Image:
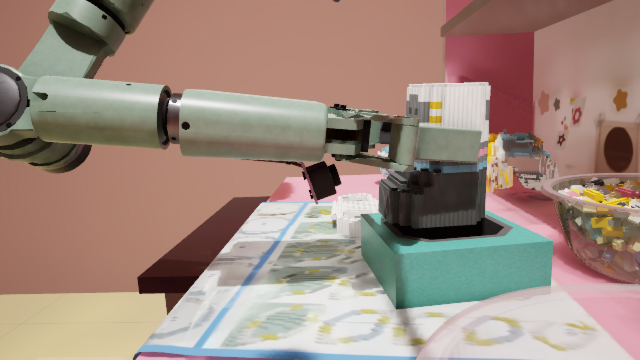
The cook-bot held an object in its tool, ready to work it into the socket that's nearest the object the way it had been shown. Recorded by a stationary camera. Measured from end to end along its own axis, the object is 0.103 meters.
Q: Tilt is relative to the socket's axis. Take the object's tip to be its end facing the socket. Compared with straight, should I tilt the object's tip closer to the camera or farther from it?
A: Closer to the camera.

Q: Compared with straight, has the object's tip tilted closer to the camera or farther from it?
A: Farther from the camera.

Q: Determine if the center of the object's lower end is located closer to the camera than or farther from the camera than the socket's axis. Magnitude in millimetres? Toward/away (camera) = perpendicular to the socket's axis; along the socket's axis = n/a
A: Unclear from this view: probably between 5 mm closer and 7 mm farther. I'd look again from closer, or from another side.

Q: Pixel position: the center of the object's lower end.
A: (429, 213)

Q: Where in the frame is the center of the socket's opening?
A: (445, 224)

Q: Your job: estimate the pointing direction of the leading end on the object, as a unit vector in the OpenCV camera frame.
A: [0.02, 0.97, 0.22]

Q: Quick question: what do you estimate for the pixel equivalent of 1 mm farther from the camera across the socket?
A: 0.3

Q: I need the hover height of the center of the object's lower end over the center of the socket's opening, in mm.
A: 7 mm

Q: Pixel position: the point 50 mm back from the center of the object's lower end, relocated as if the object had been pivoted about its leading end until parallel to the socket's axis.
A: (429, 152)

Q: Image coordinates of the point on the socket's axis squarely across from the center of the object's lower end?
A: (445, 215)

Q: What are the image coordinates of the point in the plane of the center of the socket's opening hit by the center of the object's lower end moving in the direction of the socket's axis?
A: (429, 222)
